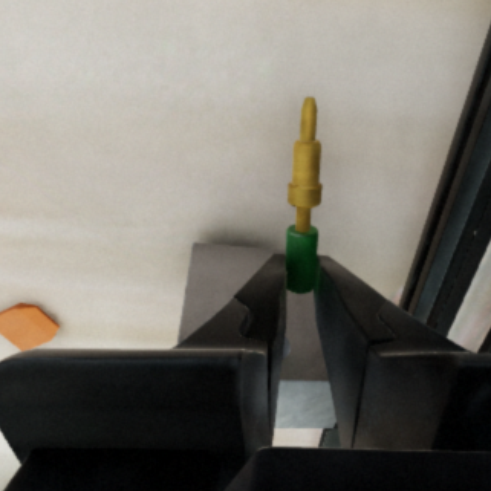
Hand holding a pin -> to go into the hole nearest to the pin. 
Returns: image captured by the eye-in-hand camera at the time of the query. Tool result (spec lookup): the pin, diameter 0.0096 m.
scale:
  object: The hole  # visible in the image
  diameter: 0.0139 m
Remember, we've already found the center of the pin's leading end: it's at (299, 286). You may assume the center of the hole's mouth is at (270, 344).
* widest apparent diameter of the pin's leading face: 30 px
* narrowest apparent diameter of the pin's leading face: 16 px
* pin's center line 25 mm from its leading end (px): (303, 213)
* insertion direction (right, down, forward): [-0.17, 0.83, 0.53]
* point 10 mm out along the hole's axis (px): (275, 323)
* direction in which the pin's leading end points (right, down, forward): [-0.01, 0.90, 0.44]
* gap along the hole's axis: 22.3 mm
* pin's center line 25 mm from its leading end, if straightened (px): (318, 218)
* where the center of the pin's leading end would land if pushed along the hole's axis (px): (285, 334)

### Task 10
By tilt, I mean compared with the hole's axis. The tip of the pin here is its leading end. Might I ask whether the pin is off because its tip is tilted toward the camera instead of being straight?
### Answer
Yes

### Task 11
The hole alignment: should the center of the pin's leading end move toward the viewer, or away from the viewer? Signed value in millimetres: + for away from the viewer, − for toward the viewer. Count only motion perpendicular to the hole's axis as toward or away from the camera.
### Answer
-6.3

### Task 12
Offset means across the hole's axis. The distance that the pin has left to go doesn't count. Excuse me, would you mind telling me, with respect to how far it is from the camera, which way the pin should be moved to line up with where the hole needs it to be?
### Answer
Nearer the camera

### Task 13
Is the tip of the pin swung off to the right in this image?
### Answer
Yes.
